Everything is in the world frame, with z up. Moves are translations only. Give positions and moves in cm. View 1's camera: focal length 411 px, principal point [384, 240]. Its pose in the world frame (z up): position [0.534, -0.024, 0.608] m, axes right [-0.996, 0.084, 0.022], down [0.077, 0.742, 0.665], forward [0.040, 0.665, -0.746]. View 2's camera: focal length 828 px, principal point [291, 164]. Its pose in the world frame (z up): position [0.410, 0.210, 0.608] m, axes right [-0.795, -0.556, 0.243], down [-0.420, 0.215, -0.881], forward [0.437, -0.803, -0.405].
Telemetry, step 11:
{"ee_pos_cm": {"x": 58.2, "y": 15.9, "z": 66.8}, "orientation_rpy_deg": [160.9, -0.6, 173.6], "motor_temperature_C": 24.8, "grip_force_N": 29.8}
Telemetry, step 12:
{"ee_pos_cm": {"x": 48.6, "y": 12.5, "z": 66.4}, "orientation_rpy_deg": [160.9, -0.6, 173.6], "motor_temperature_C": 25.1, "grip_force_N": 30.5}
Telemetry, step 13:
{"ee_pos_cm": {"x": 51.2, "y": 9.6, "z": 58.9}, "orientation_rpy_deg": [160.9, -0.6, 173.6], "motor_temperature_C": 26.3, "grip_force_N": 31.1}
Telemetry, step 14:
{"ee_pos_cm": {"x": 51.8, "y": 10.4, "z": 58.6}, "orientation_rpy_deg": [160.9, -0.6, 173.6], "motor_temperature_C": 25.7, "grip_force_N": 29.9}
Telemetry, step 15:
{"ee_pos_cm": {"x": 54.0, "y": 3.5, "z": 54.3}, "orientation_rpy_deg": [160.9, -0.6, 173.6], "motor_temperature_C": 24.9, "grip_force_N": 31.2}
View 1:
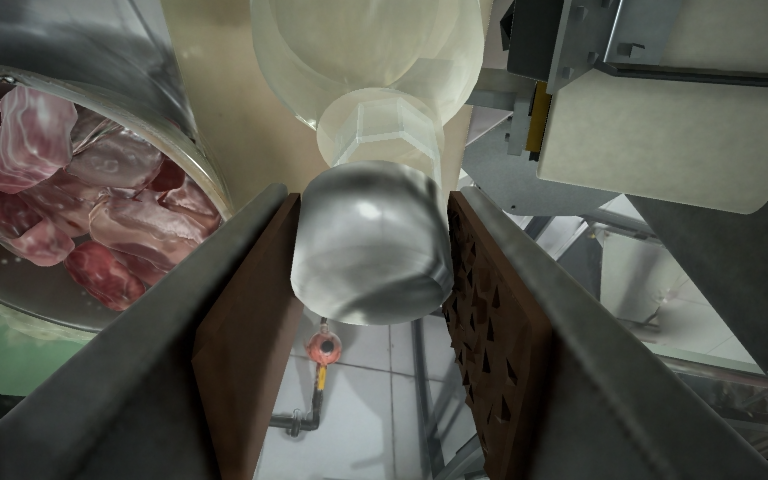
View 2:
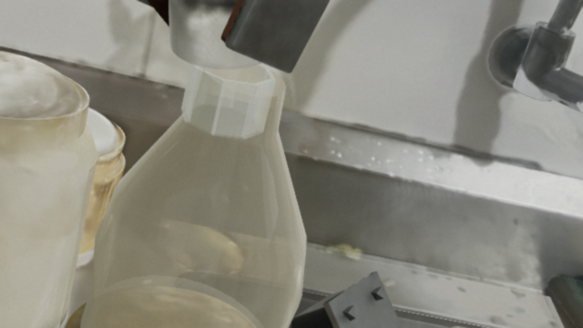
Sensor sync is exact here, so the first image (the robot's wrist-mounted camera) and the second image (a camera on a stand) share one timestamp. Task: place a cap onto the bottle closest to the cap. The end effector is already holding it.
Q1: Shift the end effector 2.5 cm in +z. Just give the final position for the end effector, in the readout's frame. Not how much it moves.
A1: {"x": 54.0, "y": 3.5, "z": 56.8}
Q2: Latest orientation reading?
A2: [160.9, -0.6, 173.6]
